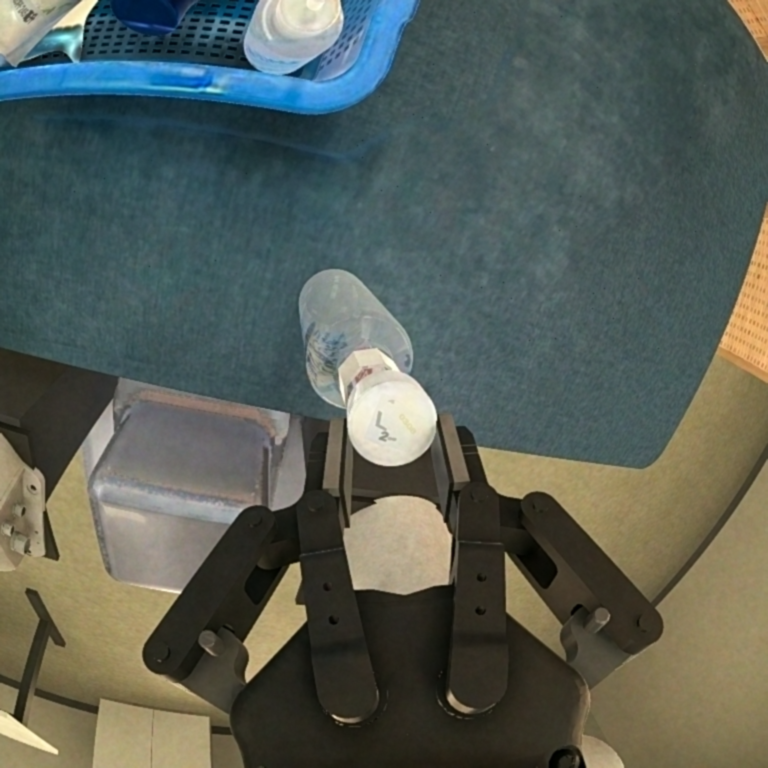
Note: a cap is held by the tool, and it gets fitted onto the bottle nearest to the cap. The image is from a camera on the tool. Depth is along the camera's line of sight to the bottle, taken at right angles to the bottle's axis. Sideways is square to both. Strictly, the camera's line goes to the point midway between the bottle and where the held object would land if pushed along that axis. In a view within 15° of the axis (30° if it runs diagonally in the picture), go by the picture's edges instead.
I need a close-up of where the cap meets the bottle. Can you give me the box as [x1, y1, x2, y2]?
[320, 340, 460, 480]
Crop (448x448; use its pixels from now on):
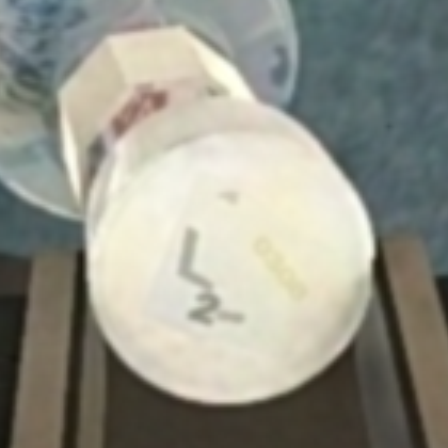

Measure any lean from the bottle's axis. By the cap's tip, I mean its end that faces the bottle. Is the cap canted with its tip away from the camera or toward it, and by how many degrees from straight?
Tip away from the camera, 15°

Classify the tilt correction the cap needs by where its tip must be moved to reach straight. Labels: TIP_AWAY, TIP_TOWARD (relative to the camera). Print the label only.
TIP_TOWARD

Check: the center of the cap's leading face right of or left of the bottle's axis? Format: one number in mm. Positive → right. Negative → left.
1.7

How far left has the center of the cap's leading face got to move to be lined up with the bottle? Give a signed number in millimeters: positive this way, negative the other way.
1.7

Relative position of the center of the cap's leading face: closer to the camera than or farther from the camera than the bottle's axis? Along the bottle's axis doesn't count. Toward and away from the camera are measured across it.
Farther

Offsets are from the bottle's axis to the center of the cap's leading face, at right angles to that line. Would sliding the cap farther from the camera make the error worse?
Yes

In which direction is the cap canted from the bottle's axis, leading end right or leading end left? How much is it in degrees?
Right, 2°

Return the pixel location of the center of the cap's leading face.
[214, 219]

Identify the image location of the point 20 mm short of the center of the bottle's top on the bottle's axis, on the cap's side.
[210, 245]

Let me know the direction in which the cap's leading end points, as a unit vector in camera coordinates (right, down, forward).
[-0.10, -0.24, 0.97]

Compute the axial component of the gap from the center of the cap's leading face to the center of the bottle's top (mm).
8.2 mm

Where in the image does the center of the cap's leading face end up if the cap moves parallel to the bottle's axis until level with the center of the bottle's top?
[200, 189]

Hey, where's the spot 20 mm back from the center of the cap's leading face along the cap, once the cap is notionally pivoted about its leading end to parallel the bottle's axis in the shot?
[254, 305]
